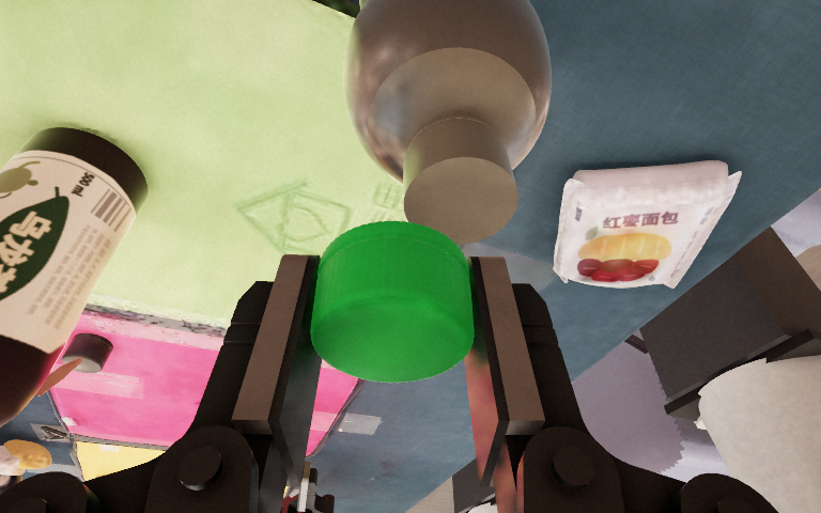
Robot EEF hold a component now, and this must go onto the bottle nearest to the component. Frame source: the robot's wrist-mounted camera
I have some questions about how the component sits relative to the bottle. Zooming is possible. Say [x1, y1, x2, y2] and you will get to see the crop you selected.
[240, 0, 650, 410]
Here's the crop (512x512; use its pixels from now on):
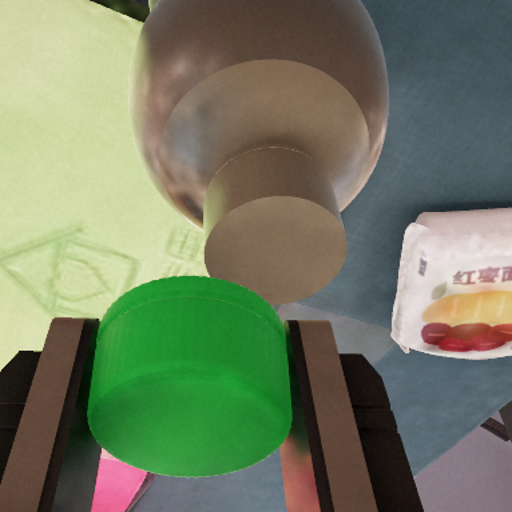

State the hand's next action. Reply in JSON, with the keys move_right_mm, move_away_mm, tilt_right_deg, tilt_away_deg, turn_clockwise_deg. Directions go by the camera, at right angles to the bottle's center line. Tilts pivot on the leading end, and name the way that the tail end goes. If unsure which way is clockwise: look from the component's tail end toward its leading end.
{"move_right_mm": 14.9, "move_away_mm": -2.8, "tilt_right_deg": 0, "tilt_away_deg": 0, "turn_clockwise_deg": 0}
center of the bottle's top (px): (274, 255)
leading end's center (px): (192, 340)
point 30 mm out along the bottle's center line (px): (291, 391)
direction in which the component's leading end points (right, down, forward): [0.00, -0.73, 0.68]
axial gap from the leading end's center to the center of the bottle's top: 16.9 mm
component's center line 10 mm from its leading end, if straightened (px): (191, 390)
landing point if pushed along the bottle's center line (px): (193, 271)
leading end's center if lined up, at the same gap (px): (283, 324)
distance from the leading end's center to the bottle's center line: 15.2 mm
